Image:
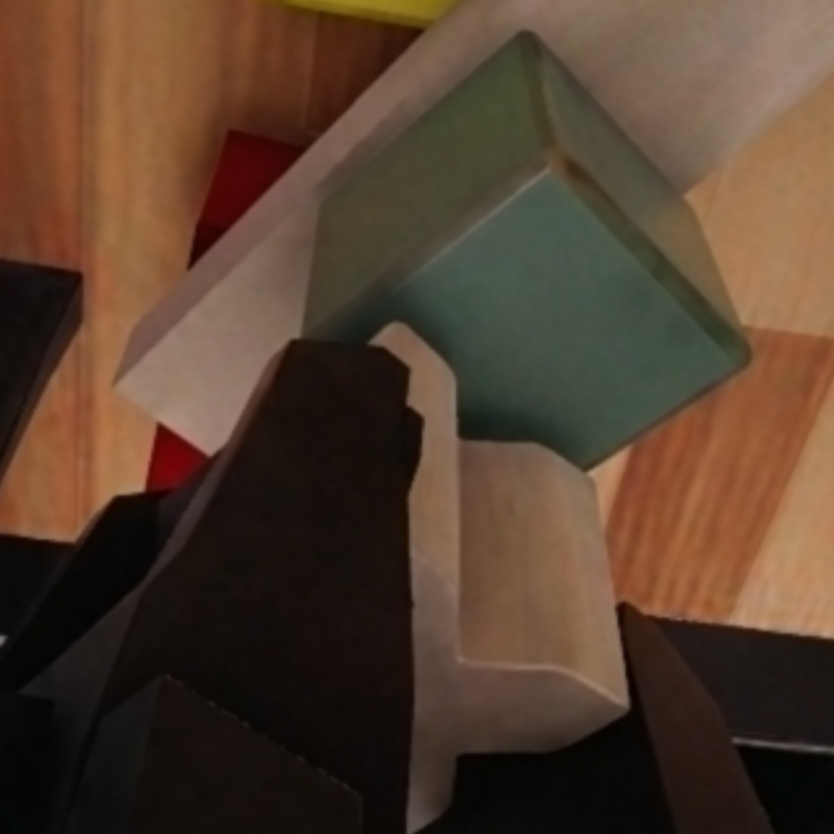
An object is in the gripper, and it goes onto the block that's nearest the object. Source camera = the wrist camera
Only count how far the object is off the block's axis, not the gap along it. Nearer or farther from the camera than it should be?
farther
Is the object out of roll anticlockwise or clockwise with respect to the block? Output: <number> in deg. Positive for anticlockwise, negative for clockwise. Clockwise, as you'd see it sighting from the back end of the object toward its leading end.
2
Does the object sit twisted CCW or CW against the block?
It sits twisted 2° CCW.
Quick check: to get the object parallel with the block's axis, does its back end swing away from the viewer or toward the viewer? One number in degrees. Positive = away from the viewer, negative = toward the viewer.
-1
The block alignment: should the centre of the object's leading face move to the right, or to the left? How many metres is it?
right, 0.0116 m
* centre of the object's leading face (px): [398, 479]
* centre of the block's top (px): [526, 360]
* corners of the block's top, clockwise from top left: [290, 355], [554, 143], [763, 366], [502, 536]
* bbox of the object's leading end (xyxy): [201, 312, 599, 617]
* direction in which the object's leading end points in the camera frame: [0.05, -0.56, 0.83]
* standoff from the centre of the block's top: 0.0066 m
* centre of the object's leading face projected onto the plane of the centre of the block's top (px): [399, 432]
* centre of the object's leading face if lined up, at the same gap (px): [531, 405]
